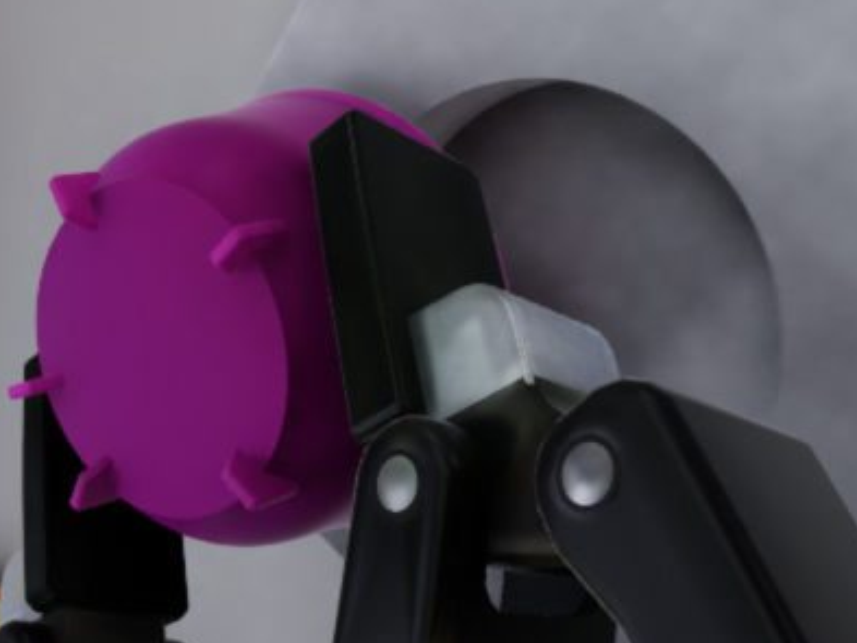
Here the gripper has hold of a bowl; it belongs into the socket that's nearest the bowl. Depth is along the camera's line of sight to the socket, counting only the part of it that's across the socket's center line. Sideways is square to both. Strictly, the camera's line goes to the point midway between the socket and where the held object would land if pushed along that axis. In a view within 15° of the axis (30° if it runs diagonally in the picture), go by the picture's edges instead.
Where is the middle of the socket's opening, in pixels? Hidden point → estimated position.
(533, 330)
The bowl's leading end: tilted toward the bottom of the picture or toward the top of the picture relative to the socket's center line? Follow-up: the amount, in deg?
down, 1 deg
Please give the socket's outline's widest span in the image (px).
493 px
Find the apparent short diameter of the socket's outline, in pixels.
444 px
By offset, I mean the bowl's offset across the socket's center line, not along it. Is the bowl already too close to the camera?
No
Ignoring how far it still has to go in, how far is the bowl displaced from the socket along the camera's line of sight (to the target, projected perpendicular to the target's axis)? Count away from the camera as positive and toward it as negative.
+26.7 mm
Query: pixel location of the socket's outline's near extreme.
(765, 251)
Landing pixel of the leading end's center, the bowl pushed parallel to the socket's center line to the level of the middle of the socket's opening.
(344, 303)
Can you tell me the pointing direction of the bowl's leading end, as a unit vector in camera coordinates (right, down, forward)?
[0.57, -0.01, 0.82]
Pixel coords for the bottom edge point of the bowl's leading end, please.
(381, 522)
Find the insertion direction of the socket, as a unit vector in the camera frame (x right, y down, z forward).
[0.56, -0.02, 0.83]
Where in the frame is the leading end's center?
(313, 312)
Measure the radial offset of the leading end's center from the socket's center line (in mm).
29.0 mm
